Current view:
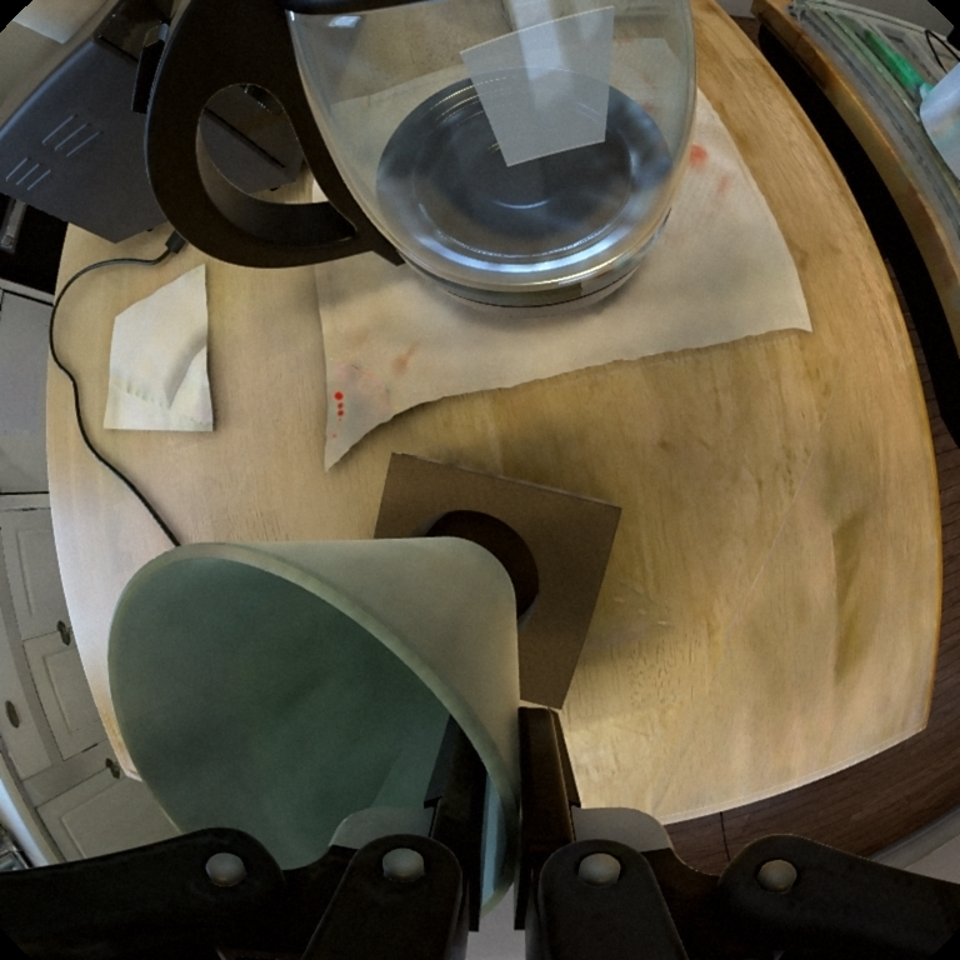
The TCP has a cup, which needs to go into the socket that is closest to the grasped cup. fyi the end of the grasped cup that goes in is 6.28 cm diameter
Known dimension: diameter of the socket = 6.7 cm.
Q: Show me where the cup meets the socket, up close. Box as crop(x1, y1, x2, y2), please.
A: crop(190, 400, 650, 860)
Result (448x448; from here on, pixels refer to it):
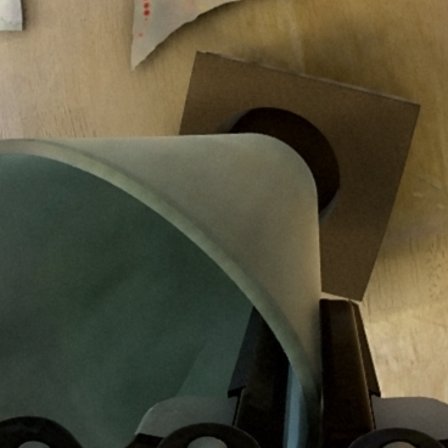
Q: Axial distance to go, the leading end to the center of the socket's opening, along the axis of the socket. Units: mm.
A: 19.5 mm
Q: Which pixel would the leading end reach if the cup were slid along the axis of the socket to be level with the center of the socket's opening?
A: (263, 184)
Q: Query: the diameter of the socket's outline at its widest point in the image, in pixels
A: 143 px
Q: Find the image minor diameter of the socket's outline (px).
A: 135 px
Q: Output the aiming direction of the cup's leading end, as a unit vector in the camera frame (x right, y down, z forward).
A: [0.19, -0.02, 0.98]
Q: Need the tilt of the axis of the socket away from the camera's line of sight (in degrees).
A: 18 degrees
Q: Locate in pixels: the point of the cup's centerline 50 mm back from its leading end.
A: (213, 237)
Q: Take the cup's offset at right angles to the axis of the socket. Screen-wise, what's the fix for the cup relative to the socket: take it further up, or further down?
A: Take it further up on the screen.
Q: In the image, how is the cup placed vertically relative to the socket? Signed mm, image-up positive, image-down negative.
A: -3.0 mm
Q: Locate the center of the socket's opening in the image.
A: (267, 178)
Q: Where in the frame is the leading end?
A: (253, 195)
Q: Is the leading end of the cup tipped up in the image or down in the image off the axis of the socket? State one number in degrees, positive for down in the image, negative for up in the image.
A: -1
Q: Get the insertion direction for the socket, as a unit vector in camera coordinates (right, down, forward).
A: [0.18, 0.00, 0.98]
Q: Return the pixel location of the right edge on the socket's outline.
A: (339, 181)
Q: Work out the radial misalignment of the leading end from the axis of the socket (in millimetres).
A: 3.4 mm
